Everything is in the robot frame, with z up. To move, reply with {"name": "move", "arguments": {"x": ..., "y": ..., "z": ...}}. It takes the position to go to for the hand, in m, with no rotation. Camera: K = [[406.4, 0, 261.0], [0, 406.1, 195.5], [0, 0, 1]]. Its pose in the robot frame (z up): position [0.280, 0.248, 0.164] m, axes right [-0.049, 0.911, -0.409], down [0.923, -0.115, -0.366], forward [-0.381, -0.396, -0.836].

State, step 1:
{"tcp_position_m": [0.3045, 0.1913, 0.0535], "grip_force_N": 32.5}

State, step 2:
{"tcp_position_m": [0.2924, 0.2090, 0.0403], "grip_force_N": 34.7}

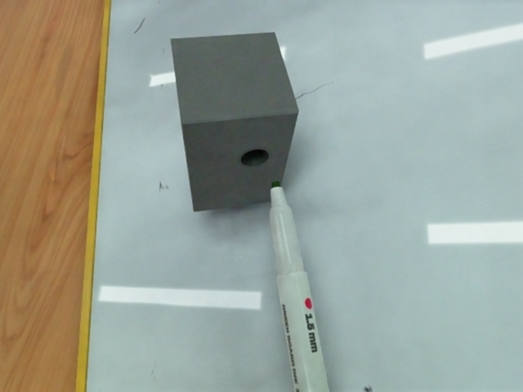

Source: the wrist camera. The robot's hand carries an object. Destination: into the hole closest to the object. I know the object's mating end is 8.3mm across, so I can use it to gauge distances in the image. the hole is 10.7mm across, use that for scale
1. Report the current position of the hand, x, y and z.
[0.2924, 0.2090, 0.0403]
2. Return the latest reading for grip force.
34.7 N
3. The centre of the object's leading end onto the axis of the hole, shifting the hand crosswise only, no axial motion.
{"name": "move", "arguments": {"x": 0.2938, "y": 0.2037, "z": 0.0398}}
